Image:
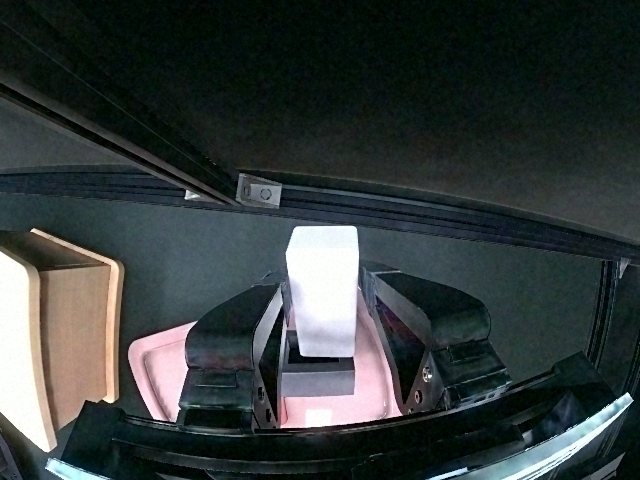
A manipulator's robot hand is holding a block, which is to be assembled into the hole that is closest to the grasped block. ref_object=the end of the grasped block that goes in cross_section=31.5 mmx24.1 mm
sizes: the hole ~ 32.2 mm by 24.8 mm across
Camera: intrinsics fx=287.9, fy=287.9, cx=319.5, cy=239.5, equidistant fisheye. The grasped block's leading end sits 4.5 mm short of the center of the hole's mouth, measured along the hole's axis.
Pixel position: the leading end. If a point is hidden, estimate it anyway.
(328,342)
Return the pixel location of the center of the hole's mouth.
(312,348)
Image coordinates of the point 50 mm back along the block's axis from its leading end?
(325,276)
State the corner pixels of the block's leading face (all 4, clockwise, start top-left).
(305,327), (353,328), (354,358), (300,357)
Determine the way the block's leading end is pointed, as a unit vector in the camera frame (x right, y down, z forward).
[0.05, 0.87, 0.49]
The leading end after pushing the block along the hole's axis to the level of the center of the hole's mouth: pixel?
(328,347)
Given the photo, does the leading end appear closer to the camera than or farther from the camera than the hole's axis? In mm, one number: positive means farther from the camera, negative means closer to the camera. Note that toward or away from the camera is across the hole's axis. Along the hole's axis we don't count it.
0.1
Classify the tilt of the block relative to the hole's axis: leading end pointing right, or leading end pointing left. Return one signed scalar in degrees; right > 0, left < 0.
1
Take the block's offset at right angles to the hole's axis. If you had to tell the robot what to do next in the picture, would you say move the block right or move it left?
I'd say move it left.
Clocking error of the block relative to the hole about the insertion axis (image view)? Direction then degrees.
CW 5 deg
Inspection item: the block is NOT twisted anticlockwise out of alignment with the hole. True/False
True
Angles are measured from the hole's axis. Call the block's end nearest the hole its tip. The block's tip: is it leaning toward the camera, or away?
away
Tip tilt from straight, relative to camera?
7° away from the camera.
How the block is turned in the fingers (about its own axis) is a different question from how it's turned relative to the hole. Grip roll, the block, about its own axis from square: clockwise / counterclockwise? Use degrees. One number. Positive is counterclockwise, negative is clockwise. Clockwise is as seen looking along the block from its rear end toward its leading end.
-8
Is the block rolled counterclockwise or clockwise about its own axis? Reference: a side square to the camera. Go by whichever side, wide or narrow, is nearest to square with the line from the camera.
clockwise
